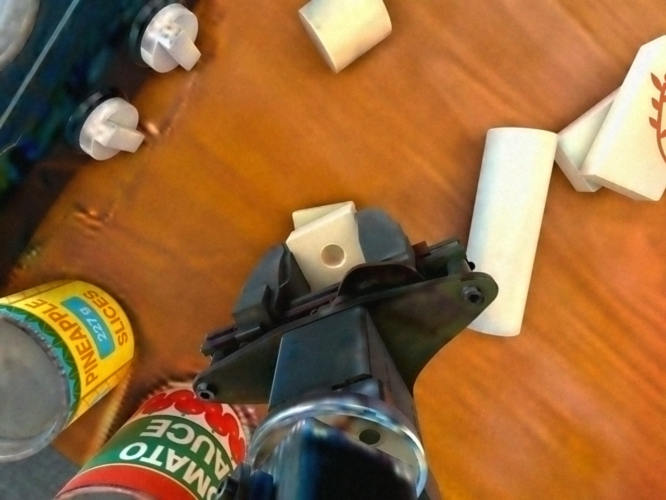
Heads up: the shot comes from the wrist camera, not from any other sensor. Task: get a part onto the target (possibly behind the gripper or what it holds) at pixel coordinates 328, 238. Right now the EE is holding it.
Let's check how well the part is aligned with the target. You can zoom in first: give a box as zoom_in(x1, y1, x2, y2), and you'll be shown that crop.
zoom_in(260, 170, 430, 340)
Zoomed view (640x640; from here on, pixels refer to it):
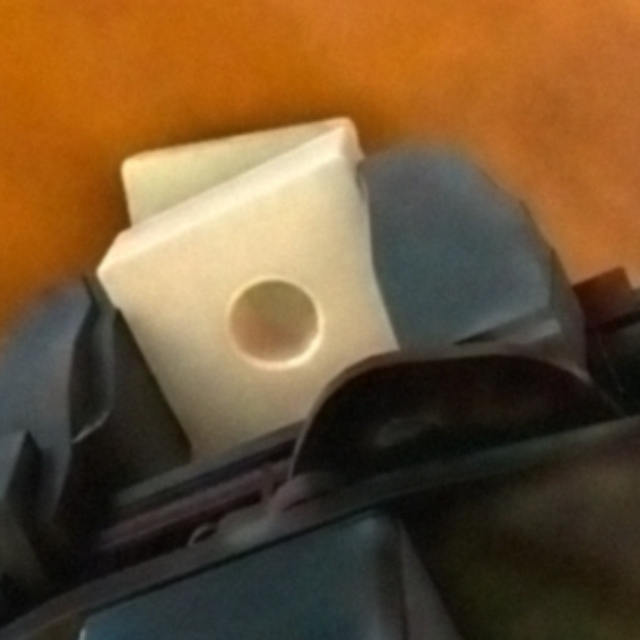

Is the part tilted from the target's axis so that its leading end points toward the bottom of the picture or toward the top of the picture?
Up

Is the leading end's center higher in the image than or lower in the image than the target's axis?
Lower

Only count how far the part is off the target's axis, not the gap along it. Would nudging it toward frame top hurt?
No

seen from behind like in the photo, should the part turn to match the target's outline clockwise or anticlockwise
clockwise

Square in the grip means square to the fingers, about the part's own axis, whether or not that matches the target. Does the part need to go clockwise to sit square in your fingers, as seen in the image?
Yes

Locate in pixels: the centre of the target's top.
(257, 259)

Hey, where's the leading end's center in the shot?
(285, 286)

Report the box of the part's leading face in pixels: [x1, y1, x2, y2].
[114, 122, 456, 438]

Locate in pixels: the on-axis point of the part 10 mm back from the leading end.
(279, 312)

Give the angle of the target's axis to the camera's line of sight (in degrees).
7

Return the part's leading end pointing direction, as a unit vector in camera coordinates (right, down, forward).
[0.08, -0.32, 0.94]

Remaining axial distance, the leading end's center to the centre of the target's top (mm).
Unclear when looking along the axis: about 0 to 10 mm. A side view would help.

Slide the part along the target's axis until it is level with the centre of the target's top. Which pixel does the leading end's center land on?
(287, 278)

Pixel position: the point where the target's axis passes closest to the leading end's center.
(254, 265)
